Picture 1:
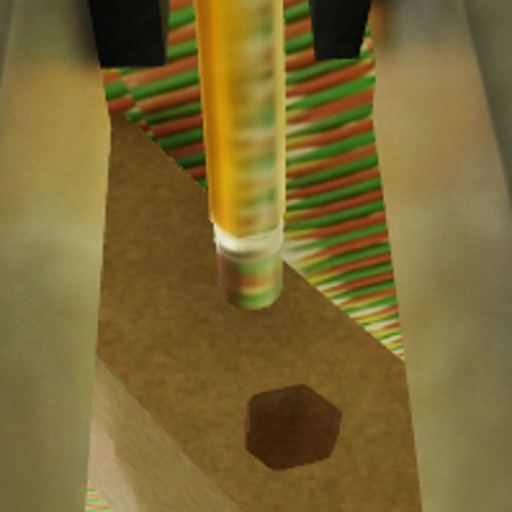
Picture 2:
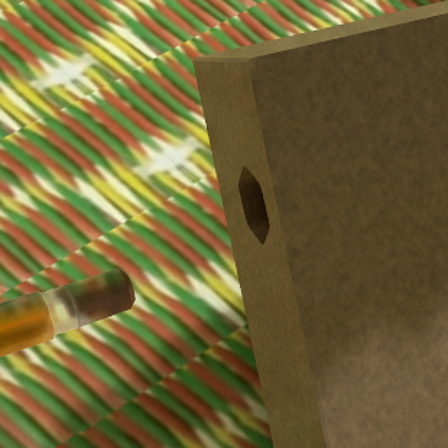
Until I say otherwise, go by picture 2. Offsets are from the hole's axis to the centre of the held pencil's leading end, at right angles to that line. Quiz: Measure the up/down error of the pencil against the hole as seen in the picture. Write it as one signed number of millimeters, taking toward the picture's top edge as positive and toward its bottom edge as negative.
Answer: -8 mm

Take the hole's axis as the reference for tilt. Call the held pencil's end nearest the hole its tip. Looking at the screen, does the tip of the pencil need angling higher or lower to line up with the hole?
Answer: Lower

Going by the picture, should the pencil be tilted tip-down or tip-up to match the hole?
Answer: tip-down
